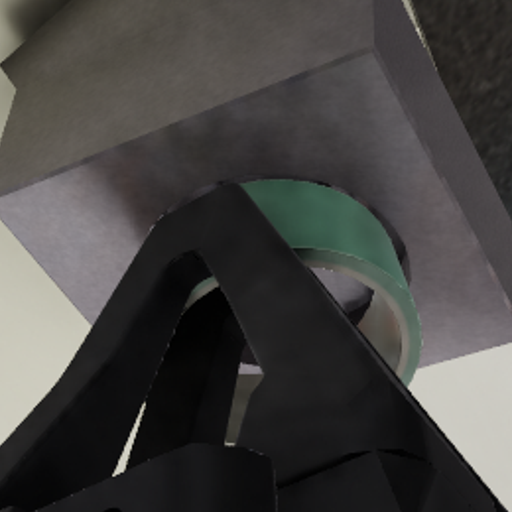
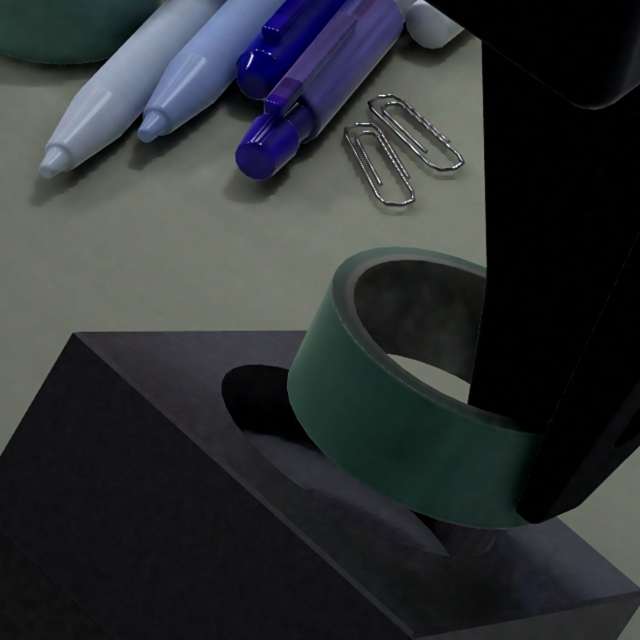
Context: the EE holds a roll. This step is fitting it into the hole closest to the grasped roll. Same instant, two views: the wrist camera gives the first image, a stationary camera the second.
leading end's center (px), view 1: [263, 290]
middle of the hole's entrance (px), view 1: [273, 278]
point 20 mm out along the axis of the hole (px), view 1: [269, 367]
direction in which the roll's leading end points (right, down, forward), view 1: [-0.11, -0.62, 0.78]
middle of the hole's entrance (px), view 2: [360, 458]
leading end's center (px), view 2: [426, 431]
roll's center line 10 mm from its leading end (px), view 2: [454, 376]
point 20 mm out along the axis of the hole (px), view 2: [430, 347]
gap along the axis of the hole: 10.9 mm
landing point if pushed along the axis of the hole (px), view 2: [388, 492]
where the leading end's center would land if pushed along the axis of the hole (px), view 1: [266, 243]
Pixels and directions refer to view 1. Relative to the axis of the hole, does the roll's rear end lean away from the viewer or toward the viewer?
toward
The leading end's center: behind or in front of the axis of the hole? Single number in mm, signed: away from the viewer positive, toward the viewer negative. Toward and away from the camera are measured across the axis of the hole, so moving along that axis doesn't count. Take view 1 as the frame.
-8.1
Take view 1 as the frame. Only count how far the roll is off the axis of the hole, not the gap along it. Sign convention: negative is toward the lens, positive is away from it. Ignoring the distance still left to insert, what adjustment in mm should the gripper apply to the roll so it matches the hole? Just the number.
8.1
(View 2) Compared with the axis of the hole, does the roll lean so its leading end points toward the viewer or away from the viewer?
away
